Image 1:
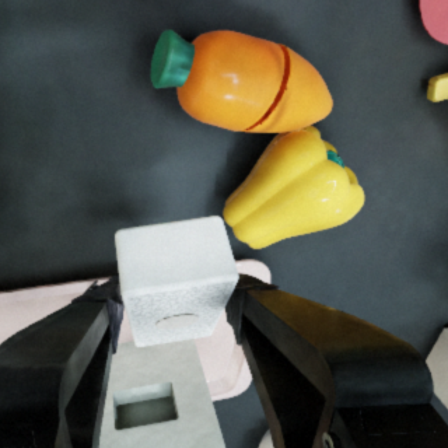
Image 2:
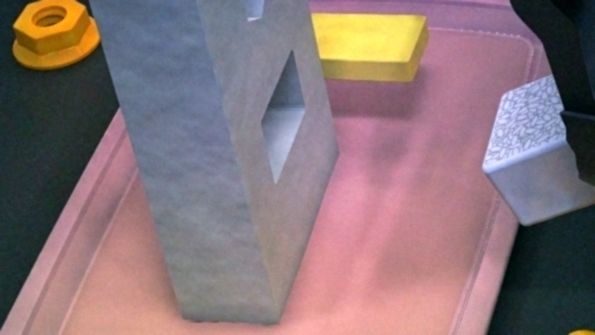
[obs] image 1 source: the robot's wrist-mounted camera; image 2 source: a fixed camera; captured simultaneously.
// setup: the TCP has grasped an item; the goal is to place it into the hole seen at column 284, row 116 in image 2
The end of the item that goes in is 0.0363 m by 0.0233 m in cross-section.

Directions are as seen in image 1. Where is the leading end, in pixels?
(170, 318)
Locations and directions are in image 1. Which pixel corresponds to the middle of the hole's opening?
(144, 404)
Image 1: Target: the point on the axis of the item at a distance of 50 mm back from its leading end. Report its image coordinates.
(172, 278)
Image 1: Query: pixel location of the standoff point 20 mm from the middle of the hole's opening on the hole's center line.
(141, 386)
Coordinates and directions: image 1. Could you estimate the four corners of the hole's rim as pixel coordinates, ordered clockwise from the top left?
(112, 391), (171, 381), (179, 419), (114, 430)
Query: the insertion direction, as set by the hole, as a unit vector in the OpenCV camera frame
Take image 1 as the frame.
[0.07, 0.81, 0.59]
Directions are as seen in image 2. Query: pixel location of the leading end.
(509, 161)
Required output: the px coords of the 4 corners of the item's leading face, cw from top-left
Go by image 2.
(498, 94), (539, 152), (521, 230), (478, 170)
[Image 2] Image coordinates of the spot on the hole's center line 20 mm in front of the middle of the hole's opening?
(347, 117)
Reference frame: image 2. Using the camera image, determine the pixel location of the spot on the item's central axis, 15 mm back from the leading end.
(555, 144)
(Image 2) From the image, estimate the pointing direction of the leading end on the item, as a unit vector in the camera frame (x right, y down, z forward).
[-0.80, 0.32, 0.52]
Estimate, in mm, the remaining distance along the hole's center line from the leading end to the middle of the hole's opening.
73 mm
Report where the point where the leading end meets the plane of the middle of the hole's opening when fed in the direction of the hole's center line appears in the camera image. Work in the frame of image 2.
(267, 155)
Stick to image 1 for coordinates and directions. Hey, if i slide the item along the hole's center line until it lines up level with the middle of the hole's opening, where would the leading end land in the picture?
(175, 399)
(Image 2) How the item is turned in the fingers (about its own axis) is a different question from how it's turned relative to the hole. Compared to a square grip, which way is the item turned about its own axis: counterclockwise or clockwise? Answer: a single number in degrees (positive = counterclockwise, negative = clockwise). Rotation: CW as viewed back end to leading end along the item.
6.4
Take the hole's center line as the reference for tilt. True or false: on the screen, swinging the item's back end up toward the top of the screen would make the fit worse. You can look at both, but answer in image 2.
True
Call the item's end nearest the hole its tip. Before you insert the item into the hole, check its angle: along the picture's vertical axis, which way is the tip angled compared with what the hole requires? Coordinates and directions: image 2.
Down
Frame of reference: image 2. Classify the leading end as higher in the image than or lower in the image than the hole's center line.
Lower
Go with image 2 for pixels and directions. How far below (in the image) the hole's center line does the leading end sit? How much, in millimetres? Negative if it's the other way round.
12
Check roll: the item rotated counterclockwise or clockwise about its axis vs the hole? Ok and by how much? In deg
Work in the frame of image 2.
Clockwise, 1.0°
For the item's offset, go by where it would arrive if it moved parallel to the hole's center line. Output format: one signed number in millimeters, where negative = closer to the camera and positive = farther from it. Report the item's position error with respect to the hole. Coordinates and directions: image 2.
-15
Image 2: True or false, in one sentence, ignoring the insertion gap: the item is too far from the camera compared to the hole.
False, it is not too far from the camera.
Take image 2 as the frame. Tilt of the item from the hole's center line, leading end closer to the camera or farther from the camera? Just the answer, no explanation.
Farther
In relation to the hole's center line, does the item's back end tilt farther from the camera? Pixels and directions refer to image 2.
No
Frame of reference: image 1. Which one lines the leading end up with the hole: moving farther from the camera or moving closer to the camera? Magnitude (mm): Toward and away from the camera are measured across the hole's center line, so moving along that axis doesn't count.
Closer, 1 mm
